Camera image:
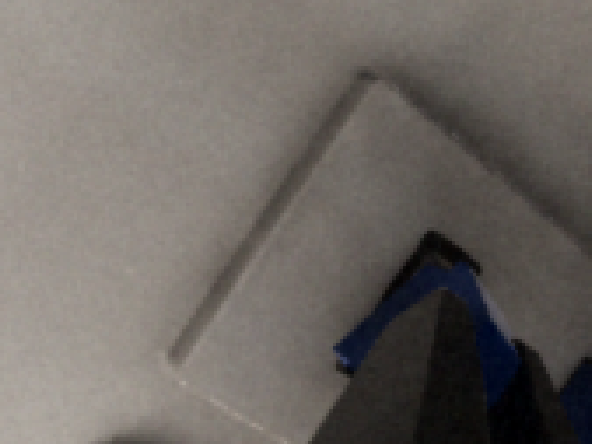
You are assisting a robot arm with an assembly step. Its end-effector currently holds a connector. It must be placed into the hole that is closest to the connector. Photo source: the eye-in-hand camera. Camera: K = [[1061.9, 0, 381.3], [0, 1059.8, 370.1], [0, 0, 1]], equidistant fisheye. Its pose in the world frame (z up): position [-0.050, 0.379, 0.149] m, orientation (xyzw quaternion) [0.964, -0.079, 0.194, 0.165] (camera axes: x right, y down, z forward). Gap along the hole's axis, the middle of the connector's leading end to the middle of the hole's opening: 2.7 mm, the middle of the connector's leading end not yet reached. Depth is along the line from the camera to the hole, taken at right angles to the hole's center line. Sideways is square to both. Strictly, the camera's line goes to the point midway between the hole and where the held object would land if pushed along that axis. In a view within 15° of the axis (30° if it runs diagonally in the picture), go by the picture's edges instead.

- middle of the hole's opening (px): [411, 316]

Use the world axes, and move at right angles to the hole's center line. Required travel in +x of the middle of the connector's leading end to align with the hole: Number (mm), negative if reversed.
4.1

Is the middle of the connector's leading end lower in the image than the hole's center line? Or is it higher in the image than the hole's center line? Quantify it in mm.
2.0 mm lower

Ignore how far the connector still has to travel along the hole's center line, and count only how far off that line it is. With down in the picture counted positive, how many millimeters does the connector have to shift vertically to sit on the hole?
-2.0 mm

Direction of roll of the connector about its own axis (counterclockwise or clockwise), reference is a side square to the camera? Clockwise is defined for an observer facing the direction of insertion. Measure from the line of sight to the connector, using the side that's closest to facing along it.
clockwise
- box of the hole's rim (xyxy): [354, 247, 466, 384]
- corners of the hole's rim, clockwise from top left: [431, 247], [466, 274], [392, 384], [354, 359]
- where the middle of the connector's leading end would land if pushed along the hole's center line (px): [385, 317]

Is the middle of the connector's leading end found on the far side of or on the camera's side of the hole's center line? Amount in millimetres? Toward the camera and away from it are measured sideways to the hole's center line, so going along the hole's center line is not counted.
3.6 mm to the camera's side

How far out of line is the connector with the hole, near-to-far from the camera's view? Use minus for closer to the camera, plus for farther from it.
-3.6 mm
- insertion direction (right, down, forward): [-0.40, -0.29, 0.87]

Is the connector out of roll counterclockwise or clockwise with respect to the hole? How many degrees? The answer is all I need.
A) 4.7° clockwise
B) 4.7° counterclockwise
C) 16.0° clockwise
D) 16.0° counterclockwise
C

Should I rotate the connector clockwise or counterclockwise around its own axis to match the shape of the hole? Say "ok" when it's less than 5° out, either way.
counterclockwise

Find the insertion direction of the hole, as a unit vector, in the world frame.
[0.00, 0.00, -1.00]
